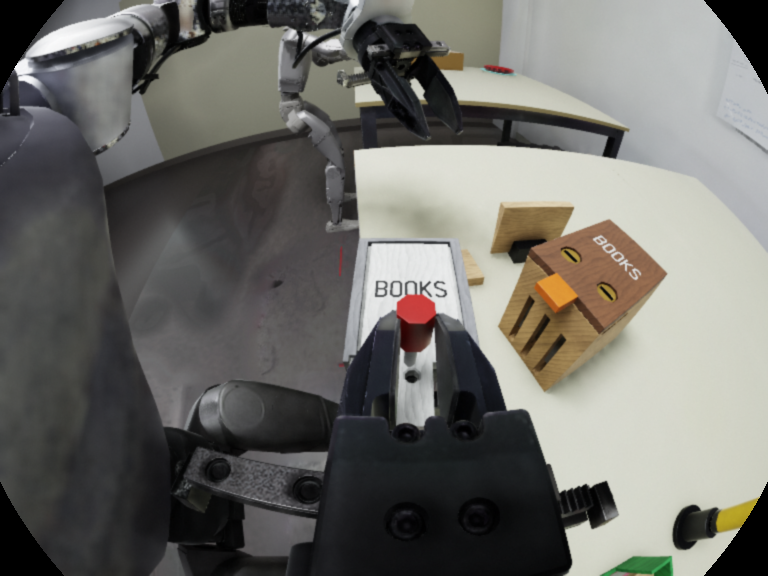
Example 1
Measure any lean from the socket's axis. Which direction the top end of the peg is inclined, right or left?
It is inclined to the right.

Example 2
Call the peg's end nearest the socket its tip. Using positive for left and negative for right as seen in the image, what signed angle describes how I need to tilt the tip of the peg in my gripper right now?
-1.5°

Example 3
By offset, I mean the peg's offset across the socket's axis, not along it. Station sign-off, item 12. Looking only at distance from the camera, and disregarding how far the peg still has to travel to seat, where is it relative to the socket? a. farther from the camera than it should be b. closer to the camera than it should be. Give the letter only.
a

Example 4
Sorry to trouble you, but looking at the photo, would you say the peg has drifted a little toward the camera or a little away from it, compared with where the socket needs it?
away

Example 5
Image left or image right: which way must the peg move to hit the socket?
Image right

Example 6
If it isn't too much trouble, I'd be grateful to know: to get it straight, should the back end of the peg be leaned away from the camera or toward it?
Toward

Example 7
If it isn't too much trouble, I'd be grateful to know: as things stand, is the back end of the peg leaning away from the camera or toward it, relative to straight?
Away

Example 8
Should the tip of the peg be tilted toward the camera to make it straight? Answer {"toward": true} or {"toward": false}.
{"toward": false}
